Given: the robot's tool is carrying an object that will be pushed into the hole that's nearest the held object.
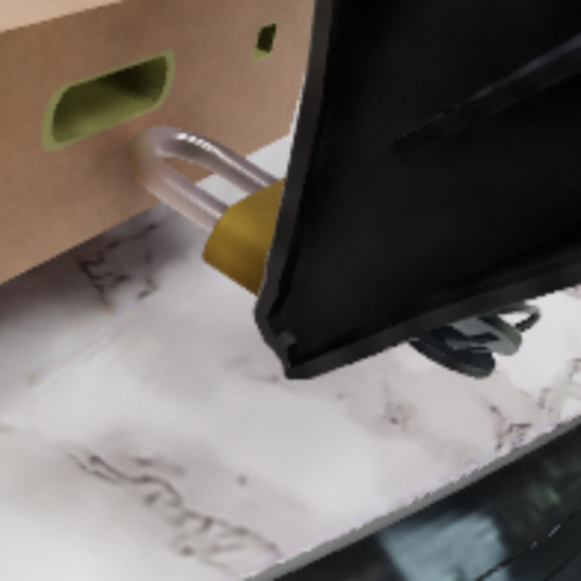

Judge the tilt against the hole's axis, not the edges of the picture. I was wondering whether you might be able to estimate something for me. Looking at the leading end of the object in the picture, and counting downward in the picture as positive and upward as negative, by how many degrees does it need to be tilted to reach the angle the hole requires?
+7°

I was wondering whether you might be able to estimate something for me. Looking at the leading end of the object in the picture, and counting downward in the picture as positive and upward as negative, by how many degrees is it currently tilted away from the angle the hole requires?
-7°

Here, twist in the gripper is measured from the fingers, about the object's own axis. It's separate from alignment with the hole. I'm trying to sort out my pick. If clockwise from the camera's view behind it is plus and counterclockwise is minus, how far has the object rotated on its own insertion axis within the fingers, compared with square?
9°

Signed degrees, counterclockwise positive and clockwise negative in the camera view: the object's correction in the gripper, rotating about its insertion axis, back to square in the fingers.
9°

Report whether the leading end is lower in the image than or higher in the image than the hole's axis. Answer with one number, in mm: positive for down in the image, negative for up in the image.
3.6

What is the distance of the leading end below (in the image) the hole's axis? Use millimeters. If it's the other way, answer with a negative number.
3.6

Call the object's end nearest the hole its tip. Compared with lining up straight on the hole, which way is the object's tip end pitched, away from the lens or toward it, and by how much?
Toward the lens, 8°

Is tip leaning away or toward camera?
toward

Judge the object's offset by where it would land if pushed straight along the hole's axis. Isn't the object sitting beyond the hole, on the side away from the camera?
Yes

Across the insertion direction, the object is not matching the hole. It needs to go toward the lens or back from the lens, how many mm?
Toward the lens, 12.2 mm.

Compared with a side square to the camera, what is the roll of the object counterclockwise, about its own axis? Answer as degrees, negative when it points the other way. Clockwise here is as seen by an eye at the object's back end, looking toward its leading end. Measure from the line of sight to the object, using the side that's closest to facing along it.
24

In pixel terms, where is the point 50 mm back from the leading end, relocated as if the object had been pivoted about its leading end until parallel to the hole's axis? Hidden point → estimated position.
(401, 258)

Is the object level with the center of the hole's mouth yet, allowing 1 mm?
Yes

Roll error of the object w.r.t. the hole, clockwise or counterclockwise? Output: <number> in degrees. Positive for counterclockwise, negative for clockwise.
-8

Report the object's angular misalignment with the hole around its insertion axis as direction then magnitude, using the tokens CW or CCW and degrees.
CW 8

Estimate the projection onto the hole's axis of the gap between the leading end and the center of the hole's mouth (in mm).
0.2 mm

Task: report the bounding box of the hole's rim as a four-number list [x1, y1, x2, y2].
[52, 56, 167, 143]

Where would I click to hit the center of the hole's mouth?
(113, 98)

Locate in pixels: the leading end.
(138, 134)

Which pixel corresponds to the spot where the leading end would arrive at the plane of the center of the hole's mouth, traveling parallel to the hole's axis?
(136, 134)
